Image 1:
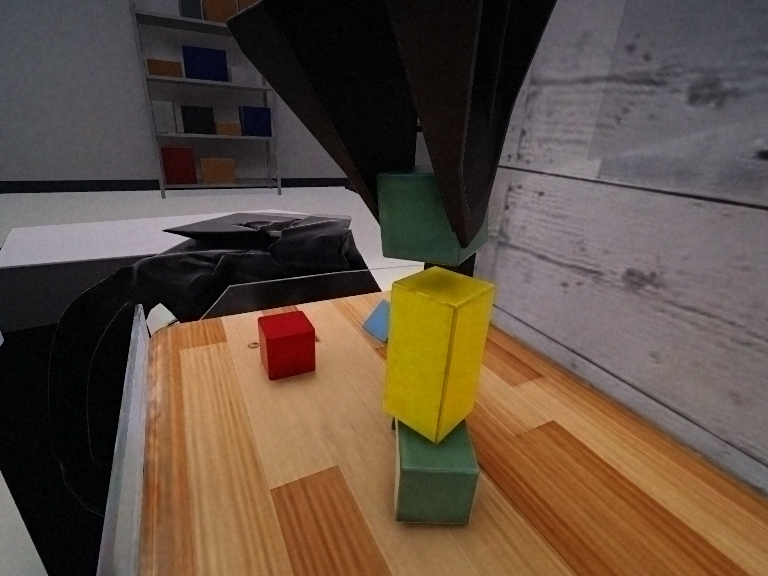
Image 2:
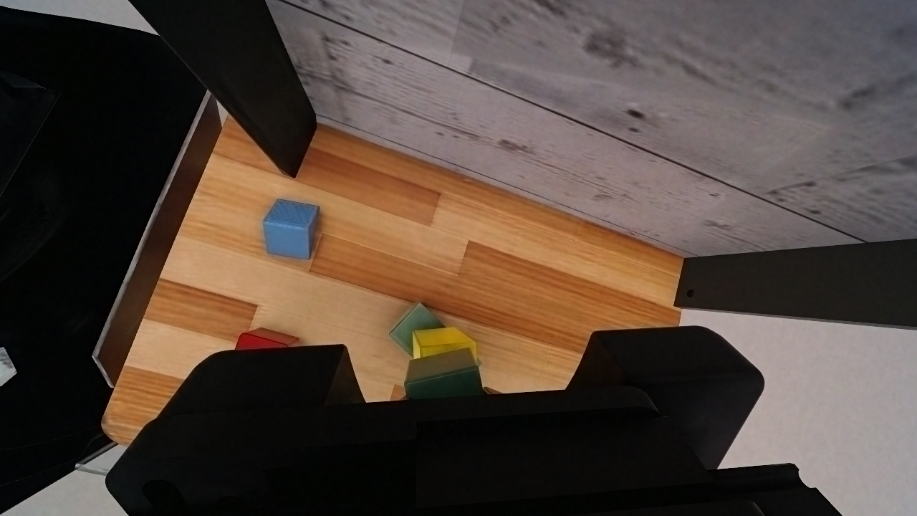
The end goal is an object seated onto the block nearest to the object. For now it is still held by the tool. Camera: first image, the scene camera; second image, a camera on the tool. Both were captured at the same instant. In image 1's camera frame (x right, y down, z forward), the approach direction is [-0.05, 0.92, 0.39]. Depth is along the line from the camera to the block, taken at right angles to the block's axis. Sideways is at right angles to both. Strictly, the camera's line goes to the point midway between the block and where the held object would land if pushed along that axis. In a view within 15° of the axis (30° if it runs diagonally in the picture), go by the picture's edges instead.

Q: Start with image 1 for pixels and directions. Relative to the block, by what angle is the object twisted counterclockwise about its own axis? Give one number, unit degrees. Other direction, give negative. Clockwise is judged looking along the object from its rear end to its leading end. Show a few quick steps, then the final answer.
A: Across its leading end, its midline runs from (402, 247) to (474, 254)
Matched to the block, that would run from (405, 245) to (472, 256)
So it's rolled about 8° counterclockwise
=> 8
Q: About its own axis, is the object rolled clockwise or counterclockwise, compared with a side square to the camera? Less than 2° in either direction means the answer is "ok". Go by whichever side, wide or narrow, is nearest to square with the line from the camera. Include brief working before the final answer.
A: Across its leading end, its midline runs from (402, 247) to (474, 254)
Square to the camera, that would run from (396, 252) to (477, 249)
So it's rolled about 27° clockwise
=> Clockwise
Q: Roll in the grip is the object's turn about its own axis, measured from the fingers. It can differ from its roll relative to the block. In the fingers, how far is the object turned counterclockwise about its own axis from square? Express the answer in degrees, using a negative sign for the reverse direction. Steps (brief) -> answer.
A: Across its leading end, its midline runs from (402, 247) to (474, 254)
Square in the fingers, that would run from (405, 245) to (471, 256)
So it's rolled about 9° counterclockwise
=> 9
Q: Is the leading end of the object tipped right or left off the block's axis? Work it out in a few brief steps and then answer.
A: Leading end at (436, 250)
20 mm back along its center line: (434, 195)
If it were straight, that would be at (442, 195)
The difference has a component of 7.7 px left
At about 2.9 px/mm, that's 7.7 / 2.9 = 2.7 mm
Its rear end leans asin(2.7 / 20) = 8° that way, so its leading end points right
=> Right
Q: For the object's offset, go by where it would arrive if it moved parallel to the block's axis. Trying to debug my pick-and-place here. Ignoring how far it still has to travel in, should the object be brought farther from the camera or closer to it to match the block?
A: Closer
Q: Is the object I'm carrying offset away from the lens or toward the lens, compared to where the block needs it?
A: It's offset away from the lens.
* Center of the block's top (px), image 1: (444, 282)
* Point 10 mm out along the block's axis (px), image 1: (447, 257)
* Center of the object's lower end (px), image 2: (445, 383)
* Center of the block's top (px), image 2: (450, 373)
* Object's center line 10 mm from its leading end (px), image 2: (446, 391)
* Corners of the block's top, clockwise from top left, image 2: (419, 346), (476, 341), (479, 398), (423, 406)
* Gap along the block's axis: 11.8 mm
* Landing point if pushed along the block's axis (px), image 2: (441, 376)
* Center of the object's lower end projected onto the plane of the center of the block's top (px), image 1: (433, 280)
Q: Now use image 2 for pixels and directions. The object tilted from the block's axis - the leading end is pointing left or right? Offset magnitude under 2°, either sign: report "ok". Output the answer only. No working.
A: Right
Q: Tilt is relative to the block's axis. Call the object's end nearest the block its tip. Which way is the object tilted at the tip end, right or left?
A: Right
